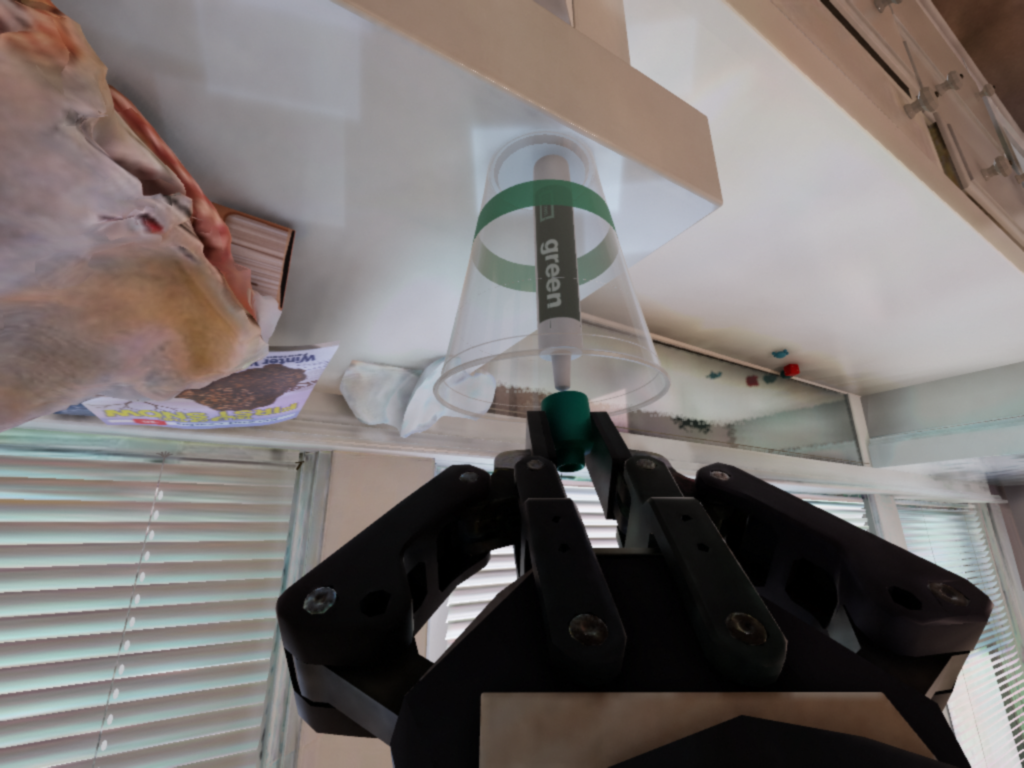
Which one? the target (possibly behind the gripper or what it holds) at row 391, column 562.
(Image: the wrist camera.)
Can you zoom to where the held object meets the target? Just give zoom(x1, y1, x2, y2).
zoom(510, 370, 610, 470)
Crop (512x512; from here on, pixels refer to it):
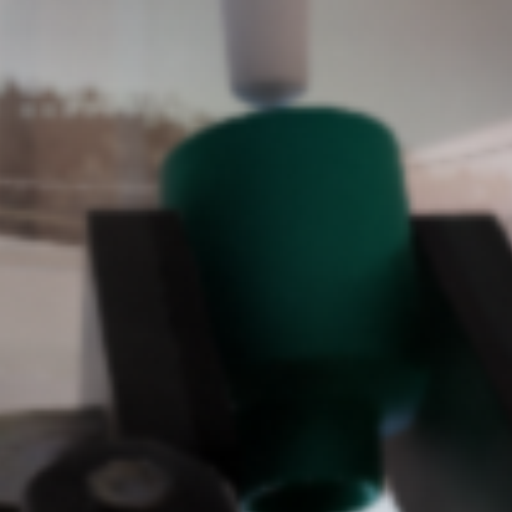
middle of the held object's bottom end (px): [276, 157]
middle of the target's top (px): [270, 108]
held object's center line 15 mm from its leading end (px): [292, 340]
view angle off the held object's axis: 61.3 deg
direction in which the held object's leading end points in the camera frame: [-0.02, -0.86, 0.52]
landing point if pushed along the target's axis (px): [273, 107]
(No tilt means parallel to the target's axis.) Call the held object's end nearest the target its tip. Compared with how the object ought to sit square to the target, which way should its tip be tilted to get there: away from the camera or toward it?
Toward it
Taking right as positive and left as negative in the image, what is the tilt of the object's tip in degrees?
-2.1°
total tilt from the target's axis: 12.8 deg
